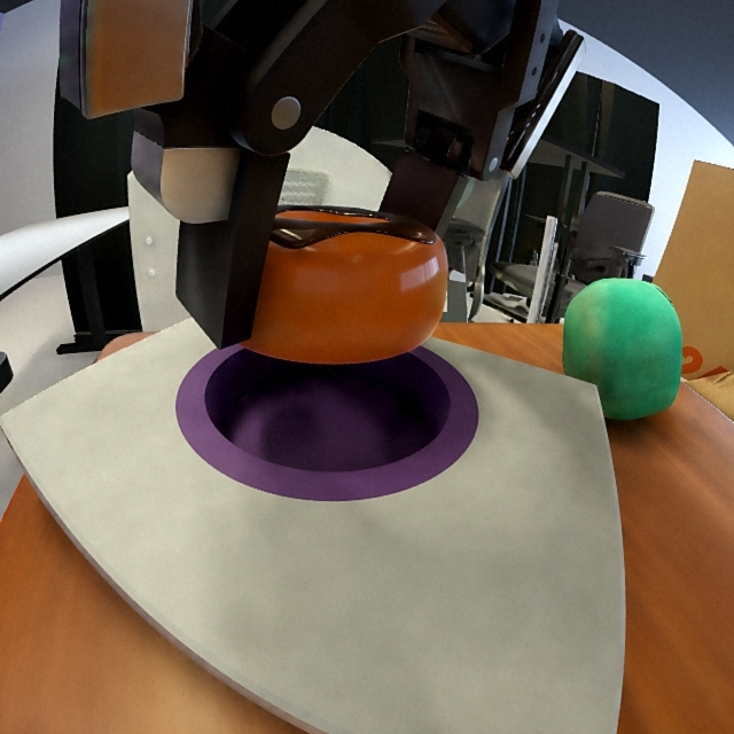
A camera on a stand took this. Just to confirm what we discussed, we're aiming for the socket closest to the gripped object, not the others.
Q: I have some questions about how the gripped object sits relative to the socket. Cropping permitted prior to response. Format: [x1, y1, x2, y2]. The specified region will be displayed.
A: [180, 100, 630, 550]
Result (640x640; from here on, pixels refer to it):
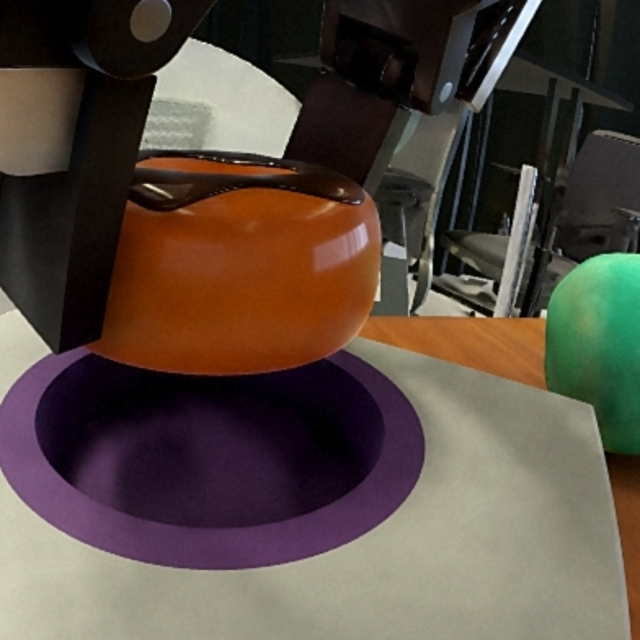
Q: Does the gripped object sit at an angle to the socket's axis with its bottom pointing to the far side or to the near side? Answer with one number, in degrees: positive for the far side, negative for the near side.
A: 0
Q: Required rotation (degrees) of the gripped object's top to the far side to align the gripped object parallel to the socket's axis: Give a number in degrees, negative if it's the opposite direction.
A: 0
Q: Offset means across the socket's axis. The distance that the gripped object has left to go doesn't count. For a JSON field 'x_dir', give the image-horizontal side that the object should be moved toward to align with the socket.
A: right
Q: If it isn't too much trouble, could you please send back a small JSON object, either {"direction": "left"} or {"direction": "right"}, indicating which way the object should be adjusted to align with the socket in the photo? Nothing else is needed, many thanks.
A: {"direction": "right"}
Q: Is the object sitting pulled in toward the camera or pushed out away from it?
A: Pushed out away from the camera, 13.0 mm.
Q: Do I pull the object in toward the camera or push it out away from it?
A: Pull it in toward the camera, 13.0 mm.
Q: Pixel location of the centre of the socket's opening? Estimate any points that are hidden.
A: x=210, y=402
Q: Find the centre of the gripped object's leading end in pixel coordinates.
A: x=205, y=304
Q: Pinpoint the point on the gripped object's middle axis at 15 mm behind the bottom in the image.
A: x=210, y=226
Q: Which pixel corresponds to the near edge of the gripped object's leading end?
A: x=200, y=381
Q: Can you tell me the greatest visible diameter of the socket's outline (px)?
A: 350 px
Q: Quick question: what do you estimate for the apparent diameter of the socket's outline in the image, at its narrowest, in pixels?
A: 196 px
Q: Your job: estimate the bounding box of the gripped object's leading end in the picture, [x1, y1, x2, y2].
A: [49, 259, 360, 381]
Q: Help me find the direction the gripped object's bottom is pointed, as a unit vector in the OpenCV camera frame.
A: [-0.10, 0.87, 0.49]
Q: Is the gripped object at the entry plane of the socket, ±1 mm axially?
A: no
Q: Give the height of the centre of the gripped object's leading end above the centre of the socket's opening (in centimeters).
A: 1.35 cm
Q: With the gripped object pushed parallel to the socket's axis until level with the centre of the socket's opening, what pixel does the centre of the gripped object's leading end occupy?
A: x=203, y=367
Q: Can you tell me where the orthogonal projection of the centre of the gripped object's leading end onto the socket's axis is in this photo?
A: x=214, y=332
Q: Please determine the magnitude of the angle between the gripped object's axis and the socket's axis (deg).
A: 1 degree
